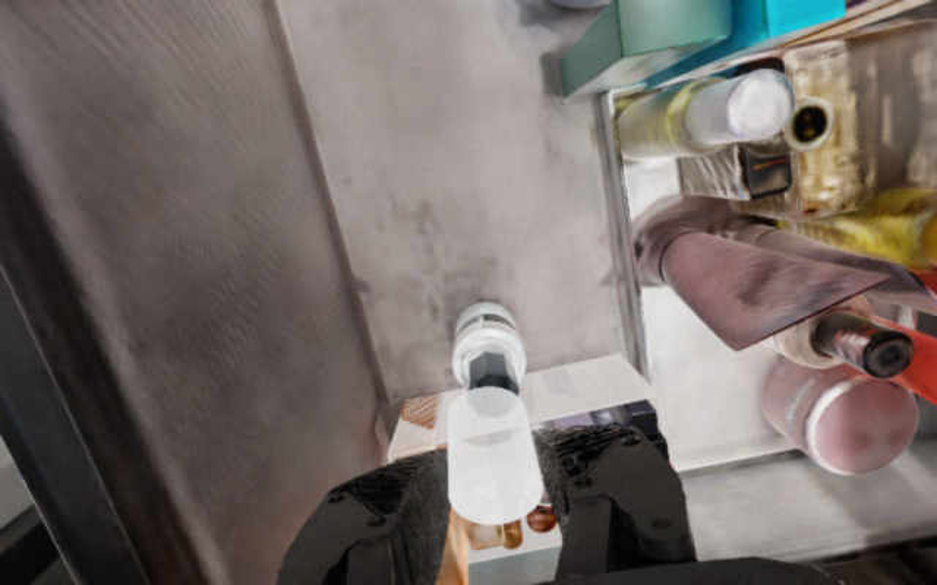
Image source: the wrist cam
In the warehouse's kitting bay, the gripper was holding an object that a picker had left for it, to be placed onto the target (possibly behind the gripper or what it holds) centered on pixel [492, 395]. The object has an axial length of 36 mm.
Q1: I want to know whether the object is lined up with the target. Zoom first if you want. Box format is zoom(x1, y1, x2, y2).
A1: zoom(350, 280, 630, 560)
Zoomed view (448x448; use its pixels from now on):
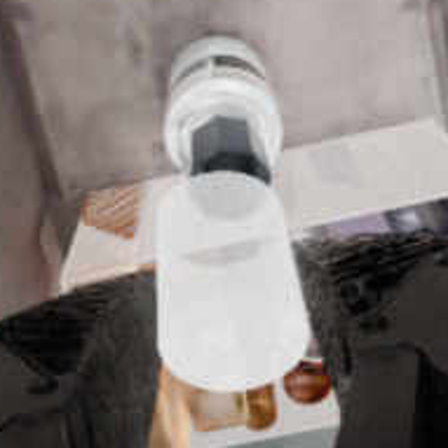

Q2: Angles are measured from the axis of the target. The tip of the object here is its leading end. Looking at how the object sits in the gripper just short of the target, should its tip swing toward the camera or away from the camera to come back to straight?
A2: Its tip should swing 14.6° away from the camera.

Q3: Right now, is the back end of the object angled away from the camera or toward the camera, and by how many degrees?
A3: Away from the camera, 14.6 degrees

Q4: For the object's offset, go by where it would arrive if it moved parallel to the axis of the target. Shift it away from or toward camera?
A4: Away

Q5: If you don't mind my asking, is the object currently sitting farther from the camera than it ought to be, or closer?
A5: closer

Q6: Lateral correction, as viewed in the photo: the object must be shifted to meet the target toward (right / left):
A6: Right

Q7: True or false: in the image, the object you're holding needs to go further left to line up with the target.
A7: False

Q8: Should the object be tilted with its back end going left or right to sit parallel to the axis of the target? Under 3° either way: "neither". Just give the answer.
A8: neither

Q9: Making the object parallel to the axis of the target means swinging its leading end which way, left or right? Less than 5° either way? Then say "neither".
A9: neither
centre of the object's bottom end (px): (219, 220)
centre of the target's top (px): (228, 184)
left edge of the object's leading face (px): (155, 227)
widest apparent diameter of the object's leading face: 128 px
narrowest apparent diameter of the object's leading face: 94 px
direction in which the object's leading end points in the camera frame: [-0.05, -0.48, 0.87]
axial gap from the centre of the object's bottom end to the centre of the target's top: 42 mm
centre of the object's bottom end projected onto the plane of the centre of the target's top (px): (214, 150)
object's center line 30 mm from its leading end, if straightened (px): (224, 293)
